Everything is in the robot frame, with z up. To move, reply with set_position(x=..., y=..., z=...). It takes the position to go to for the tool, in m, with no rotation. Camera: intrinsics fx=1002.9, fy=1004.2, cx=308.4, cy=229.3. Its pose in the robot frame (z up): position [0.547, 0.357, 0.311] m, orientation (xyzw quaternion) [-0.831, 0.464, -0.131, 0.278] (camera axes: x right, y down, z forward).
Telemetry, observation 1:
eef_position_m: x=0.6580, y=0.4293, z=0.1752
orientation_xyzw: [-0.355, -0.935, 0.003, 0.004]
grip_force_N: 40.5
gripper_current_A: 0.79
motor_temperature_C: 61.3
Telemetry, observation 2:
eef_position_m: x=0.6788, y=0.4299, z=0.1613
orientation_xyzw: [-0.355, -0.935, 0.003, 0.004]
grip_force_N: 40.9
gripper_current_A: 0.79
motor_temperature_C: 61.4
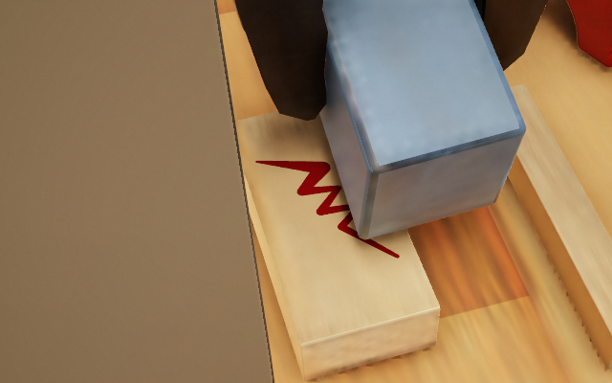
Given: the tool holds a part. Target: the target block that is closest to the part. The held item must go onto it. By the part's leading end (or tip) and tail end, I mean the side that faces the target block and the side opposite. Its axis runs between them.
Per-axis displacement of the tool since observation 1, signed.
x=0.0208, y=0.0006, z=-0.0139
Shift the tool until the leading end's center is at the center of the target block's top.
set_position(x=0.6549, y=0.4298, z=0.1504)
